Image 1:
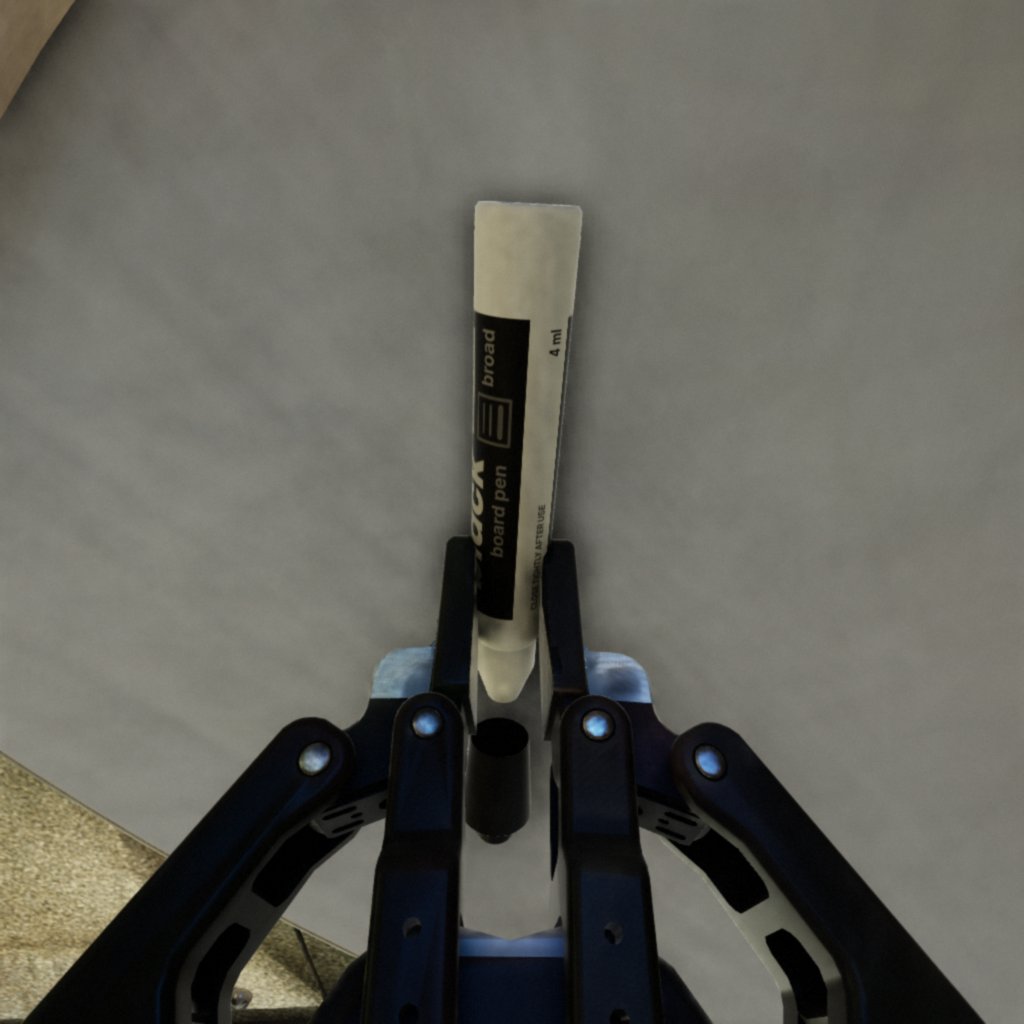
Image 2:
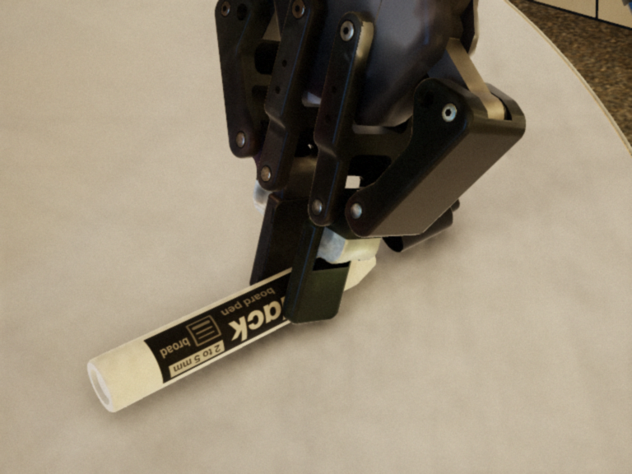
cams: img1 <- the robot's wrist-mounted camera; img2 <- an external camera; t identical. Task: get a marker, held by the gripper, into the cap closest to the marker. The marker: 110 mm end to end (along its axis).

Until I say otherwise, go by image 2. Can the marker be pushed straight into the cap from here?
Not yet. Tilt the marker's rear end 5 deg toward the bottom of the picture and 5 deg to the far side, pivoting on its leading end. Move the marker 2.7 mm toward the top of the picture and 3.2 mm to the near side. Then push it straight in.
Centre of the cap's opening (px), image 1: (499, 737)
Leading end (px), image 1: (503, 691)
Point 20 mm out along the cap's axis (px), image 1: (503, 669)
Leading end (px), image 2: (369, 256)
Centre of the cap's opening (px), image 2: (391, 234)
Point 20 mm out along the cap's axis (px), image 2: (349, 260)
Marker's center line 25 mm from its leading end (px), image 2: (314, 282)
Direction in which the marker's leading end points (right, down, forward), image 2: [0.80, -0.37, 0.47]
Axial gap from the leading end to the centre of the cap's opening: 10.8 mm
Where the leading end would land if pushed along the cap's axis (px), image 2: (391, 242)
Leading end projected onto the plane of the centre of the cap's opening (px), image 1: (501, 726)
